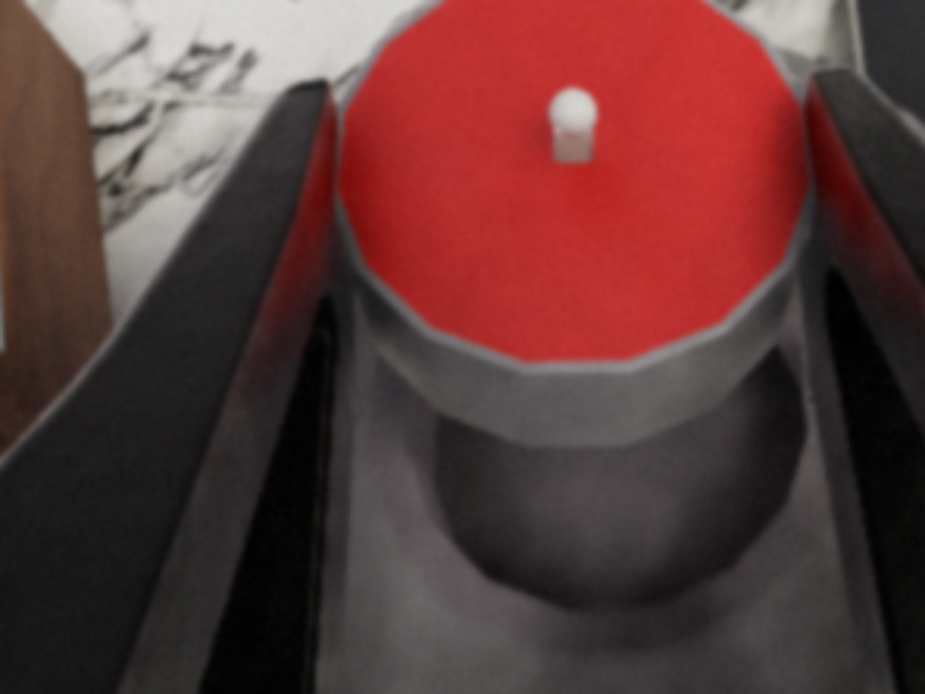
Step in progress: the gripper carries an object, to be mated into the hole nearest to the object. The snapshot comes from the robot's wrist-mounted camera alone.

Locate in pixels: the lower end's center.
(574, 235)
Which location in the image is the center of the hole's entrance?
(603, 397)
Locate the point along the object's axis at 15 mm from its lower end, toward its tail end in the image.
(573, 138)
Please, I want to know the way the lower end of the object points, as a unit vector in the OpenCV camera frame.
[0.00, 0.57, 0.82]
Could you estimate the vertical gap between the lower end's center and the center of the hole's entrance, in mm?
22.0
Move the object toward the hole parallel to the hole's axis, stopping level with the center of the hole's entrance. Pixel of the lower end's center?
(605, 333)
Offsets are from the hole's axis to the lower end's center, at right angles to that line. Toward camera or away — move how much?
6.3 mm toward the camera.
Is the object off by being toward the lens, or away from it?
Away from the lens, 6.3 mm.
